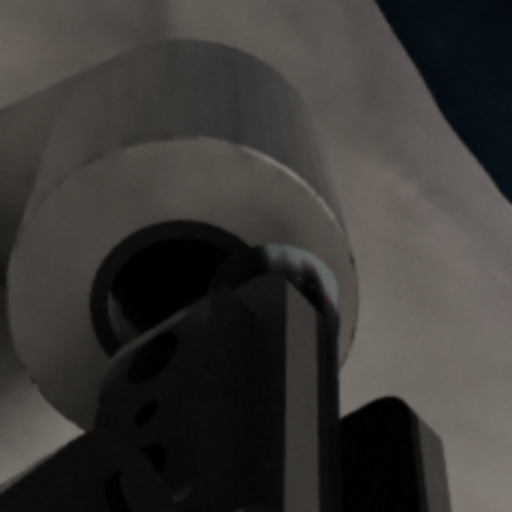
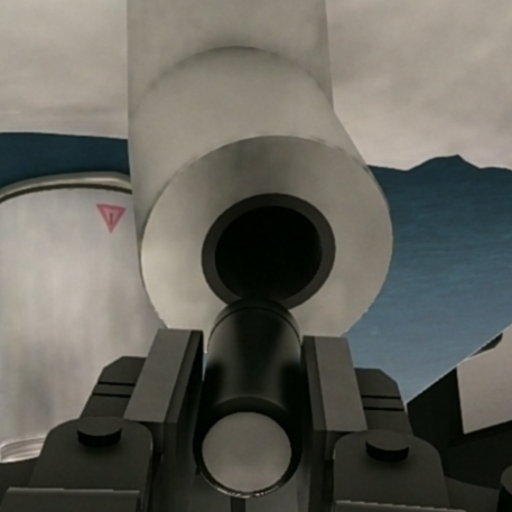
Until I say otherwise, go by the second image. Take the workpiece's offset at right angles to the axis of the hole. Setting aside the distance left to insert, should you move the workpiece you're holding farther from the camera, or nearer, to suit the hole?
Nearer

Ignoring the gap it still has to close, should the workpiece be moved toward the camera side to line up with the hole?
Yes

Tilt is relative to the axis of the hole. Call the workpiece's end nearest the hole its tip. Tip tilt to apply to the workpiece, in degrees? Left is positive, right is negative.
+6°

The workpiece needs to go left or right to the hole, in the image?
Right

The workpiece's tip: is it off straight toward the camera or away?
Away, by 15°.

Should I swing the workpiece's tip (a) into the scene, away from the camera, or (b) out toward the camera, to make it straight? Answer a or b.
b

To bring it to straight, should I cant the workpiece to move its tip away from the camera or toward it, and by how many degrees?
Tip toward the camera, 15°
